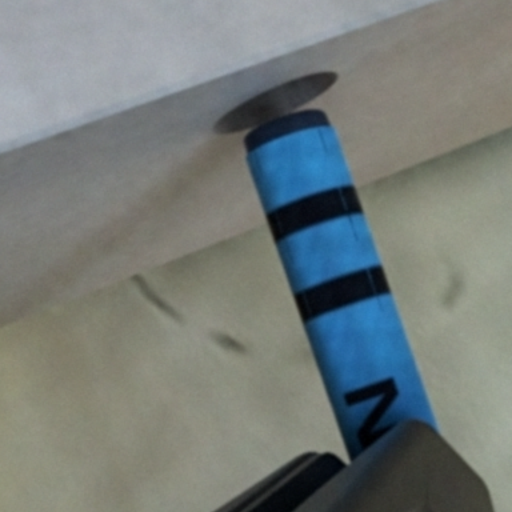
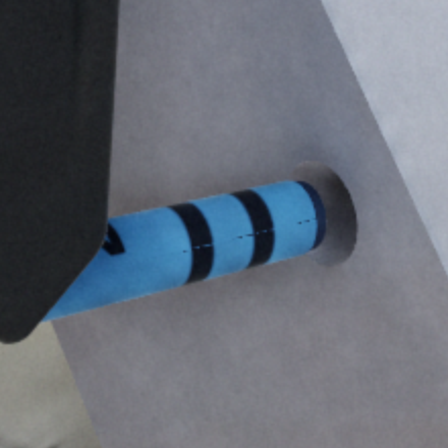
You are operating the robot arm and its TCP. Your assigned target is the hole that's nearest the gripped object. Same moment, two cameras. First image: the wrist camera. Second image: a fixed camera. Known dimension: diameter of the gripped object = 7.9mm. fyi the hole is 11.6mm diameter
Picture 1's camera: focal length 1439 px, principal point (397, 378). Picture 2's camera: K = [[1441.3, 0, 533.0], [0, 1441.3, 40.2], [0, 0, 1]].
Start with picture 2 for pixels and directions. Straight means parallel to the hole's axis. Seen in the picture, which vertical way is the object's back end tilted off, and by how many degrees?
Up, 5°
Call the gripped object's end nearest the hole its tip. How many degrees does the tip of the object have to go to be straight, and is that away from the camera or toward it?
2°, away from the camera
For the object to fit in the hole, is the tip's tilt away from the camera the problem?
No
